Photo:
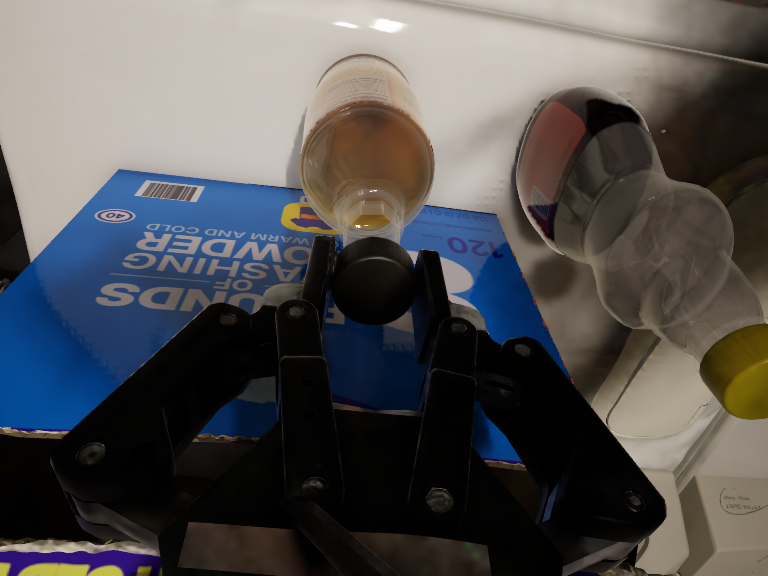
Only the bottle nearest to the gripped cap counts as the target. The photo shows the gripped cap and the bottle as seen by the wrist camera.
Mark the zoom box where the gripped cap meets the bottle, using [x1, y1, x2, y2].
[320, 190, 470, 340]
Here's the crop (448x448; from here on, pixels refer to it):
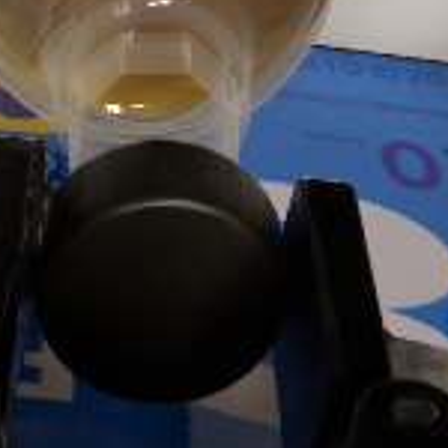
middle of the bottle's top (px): (154, 141)
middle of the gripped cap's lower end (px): (159, 249)
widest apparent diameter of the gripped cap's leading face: 246 px
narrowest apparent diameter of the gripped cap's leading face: 213 px
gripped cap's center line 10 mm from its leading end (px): (161, 292)
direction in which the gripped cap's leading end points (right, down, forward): [-0.04, -0.52, 0.85]
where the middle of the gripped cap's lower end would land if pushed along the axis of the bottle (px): (153, 142)
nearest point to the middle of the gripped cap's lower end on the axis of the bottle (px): (160, 249)
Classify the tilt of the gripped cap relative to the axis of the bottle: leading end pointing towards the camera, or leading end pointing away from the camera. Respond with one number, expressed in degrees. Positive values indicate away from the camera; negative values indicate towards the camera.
4
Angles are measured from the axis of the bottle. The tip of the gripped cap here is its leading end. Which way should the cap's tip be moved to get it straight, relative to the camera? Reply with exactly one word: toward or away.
toward
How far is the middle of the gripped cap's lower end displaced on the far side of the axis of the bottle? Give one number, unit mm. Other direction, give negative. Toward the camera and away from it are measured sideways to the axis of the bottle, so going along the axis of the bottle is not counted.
0.1
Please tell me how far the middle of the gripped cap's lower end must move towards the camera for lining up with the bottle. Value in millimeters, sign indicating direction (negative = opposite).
0.1
